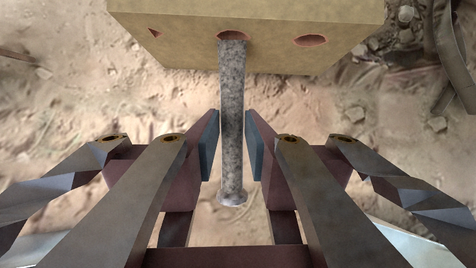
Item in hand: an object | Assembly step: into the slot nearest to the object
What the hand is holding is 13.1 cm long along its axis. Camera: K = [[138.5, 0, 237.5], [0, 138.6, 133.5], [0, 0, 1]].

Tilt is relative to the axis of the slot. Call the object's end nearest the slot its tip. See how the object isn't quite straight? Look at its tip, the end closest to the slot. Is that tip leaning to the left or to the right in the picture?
Left
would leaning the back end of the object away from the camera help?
no
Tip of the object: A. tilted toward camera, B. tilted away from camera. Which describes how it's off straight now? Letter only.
A
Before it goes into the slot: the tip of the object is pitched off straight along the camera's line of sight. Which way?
Toward the lens
